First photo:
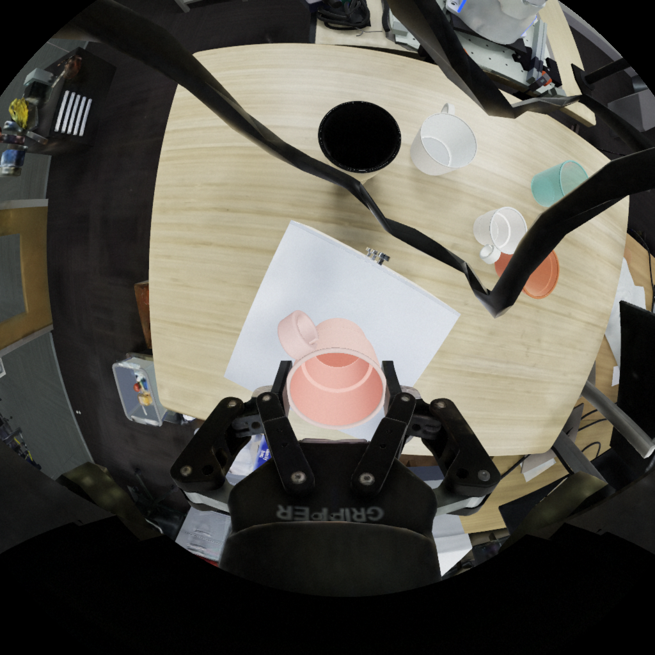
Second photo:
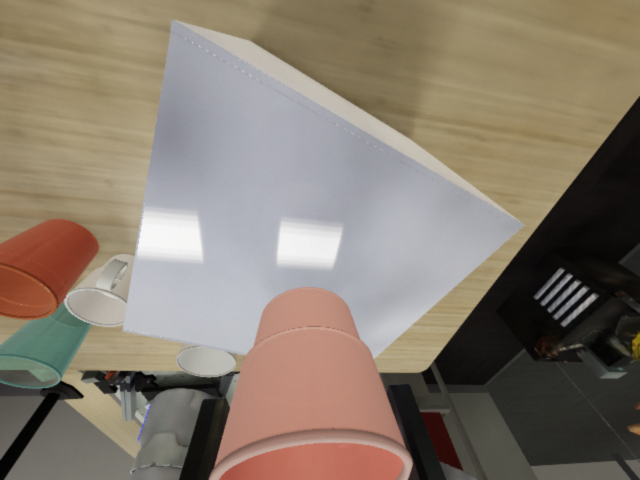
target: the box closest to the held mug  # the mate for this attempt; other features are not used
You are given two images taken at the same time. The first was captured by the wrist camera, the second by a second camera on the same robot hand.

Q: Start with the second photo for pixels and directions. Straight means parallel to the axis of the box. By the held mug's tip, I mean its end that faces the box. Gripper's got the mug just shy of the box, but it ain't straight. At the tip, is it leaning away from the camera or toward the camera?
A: Away
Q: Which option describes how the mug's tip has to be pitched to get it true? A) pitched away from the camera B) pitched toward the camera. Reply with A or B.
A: B
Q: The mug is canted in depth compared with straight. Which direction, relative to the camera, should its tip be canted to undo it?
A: Toward the camera
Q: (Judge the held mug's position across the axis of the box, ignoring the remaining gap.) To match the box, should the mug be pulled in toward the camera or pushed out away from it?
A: Pulled in
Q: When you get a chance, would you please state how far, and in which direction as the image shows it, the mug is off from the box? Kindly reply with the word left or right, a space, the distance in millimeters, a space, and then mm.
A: left 1.1 mm
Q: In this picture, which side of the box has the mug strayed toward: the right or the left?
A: It has strayed toward the left.
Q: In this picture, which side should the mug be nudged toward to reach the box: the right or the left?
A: It should be nudged toward the right.
